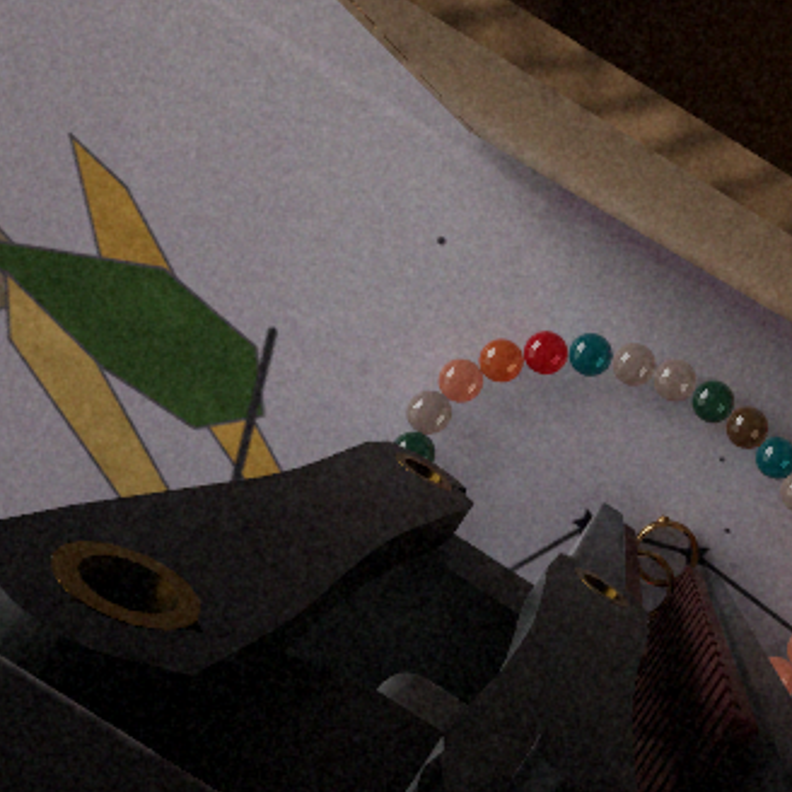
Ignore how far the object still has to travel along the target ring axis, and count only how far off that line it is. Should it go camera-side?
Yes.
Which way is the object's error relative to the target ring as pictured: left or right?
Left
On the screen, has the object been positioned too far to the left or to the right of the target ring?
It has been positioned too far to the left.
